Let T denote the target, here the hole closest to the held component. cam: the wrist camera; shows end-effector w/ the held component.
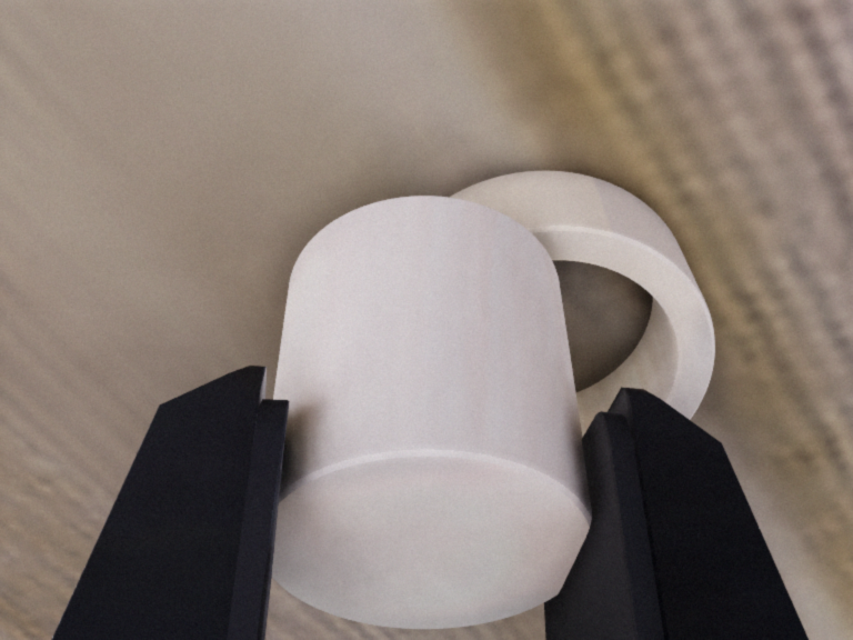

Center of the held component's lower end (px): (424, 300)
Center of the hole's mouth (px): (545, 376)
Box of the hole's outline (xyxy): [412, 262, 679, 472]
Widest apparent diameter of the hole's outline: 269 px
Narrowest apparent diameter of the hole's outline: 208 px
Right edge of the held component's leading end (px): (559, 287)
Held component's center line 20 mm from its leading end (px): (425, 451)
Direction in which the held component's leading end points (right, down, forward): [-0.01, -0.72, 0.70]
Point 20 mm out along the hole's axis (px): (568, 493)
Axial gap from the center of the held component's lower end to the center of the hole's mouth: 6 mm
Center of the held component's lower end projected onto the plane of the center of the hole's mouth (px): (423, 272)
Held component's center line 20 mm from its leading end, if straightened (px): (427, 422)
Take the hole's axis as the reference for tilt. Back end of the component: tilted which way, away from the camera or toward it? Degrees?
Away from the camera, 11.0°
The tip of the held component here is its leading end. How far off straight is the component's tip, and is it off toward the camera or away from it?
11.0°, toward the camera
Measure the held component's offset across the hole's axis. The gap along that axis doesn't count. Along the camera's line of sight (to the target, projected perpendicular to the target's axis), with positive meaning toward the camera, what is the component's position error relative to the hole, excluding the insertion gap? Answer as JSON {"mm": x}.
{"mm": 17}
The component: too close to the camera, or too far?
Too close
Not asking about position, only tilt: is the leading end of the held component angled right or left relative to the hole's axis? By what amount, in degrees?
2.1 deg right
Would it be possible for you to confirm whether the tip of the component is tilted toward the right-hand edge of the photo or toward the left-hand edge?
It is tilted toward the right-hand edge.
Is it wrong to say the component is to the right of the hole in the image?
Yes
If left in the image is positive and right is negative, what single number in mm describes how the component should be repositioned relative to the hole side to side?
-13 mm
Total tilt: 11.2 deg
